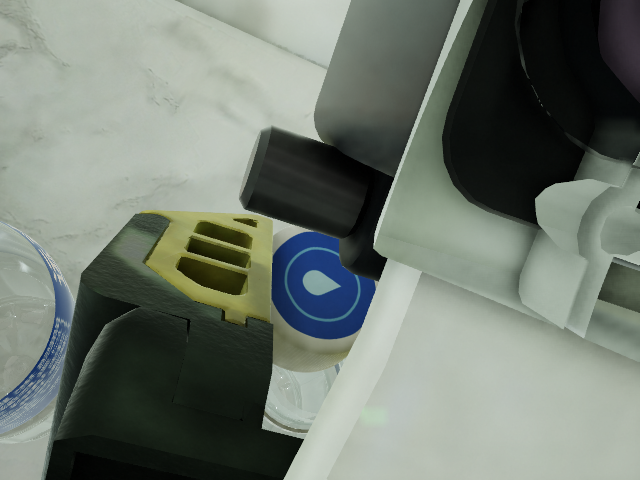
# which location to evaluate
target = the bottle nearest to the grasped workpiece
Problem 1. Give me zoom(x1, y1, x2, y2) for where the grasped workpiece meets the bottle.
zoom(120, 110, 470, 460)
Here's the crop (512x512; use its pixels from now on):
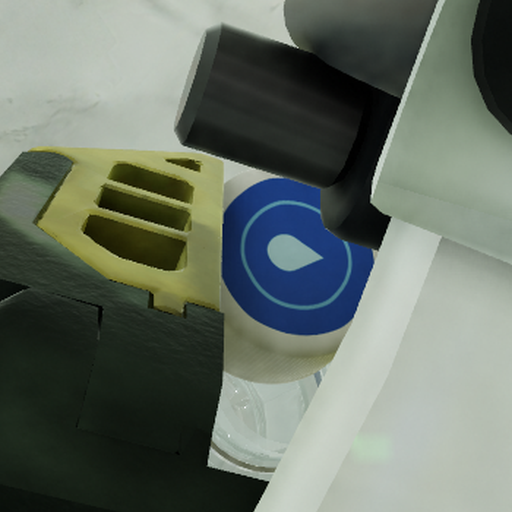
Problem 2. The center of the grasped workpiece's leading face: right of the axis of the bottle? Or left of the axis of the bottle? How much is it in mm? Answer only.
left, 5.5 mm
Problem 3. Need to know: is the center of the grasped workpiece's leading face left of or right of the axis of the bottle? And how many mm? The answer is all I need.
left, 5.5 mm
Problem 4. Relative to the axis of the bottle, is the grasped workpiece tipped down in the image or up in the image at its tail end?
up
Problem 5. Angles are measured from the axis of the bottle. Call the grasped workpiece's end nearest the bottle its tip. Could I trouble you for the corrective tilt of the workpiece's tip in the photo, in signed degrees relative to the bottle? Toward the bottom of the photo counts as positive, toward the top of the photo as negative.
-7°
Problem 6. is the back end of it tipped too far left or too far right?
right
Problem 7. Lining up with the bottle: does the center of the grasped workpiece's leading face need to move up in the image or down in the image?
down
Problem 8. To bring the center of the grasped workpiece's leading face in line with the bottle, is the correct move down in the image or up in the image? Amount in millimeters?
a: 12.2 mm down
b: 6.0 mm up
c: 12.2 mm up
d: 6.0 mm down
a
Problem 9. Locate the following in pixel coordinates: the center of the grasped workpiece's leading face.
(264, 288)
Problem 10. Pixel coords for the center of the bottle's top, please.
(292, 370)
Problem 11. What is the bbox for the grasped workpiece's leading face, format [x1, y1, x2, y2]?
[169, 200, 353, 384]
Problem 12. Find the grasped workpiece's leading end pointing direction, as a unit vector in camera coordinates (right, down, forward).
[-0.34, 0.42, 0.84]
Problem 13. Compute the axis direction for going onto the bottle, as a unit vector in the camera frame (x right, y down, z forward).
[-0.25, 0.32, 0.91]
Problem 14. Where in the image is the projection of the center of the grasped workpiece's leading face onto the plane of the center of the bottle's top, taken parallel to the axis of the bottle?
(259, 293)
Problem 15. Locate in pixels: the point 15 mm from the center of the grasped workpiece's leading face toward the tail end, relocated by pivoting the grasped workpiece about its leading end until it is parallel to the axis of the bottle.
(287, 266)
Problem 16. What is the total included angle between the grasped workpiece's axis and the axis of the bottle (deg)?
9°
